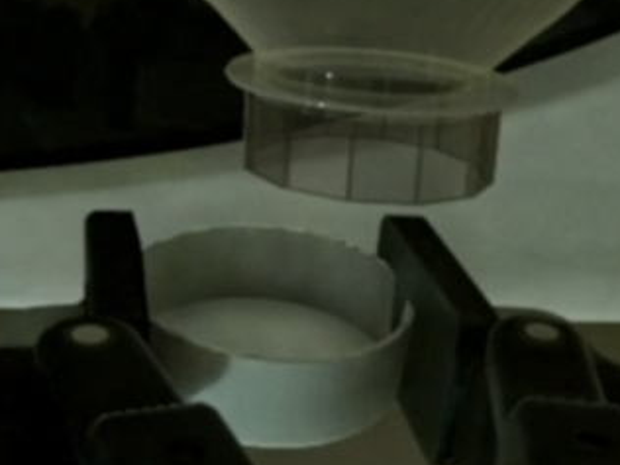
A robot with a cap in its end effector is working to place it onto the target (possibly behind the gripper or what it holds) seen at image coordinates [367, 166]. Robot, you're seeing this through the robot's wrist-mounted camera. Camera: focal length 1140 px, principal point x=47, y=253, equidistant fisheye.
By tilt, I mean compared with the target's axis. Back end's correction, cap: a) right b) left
a
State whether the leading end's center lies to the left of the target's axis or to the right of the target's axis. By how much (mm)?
11.9 mm left
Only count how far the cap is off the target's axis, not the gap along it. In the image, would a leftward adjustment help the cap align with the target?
No
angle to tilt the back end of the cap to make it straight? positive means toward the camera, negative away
+6°
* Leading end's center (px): x=271, y=285
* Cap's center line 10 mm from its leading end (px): x=264, y=347
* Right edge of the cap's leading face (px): x=414, y=303
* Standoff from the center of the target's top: 17.2 mm
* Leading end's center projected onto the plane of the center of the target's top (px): x=279, y=165
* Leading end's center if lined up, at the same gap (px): x=356, y=285
